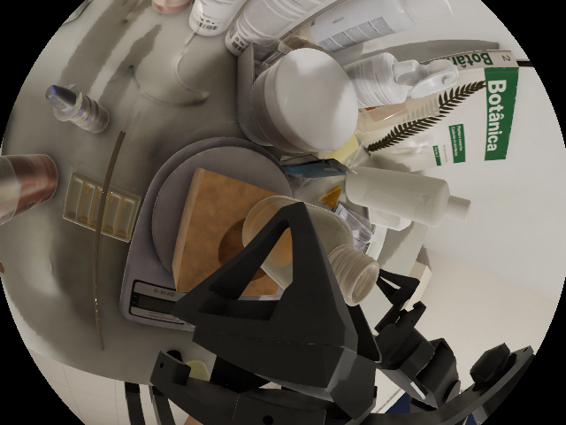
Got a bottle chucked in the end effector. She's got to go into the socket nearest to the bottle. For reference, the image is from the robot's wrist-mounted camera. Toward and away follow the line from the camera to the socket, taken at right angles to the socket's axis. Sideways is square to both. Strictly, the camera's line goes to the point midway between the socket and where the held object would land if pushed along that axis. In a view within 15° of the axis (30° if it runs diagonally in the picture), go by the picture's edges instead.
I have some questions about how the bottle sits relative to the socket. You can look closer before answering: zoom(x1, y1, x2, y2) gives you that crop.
zoom(160, 120, 410, 370)
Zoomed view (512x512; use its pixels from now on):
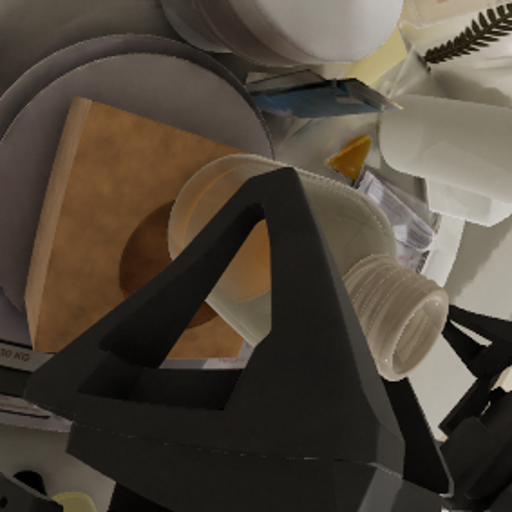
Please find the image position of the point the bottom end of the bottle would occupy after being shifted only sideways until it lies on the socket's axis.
(193, 270)
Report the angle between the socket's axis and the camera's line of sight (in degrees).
35°
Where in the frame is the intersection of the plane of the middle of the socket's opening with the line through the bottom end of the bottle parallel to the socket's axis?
(228, 221)
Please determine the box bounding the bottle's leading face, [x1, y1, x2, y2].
[166, 154, 286, 286]
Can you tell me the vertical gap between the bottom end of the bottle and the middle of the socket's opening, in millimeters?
3 mm
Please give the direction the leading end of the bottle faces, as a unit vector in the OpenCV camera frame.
[-0.55, -0.25, 0.80]
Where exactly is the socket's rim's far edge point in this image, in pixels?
(235, 298)
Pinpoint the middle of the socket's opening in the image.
(190, 267)
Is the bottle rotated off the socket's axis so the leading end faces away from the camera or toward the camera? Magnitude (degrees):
Toward, 1°
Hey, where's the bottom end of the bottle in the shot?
(231, 223)
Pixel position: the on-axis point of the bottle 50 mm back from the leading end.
(320, 277)
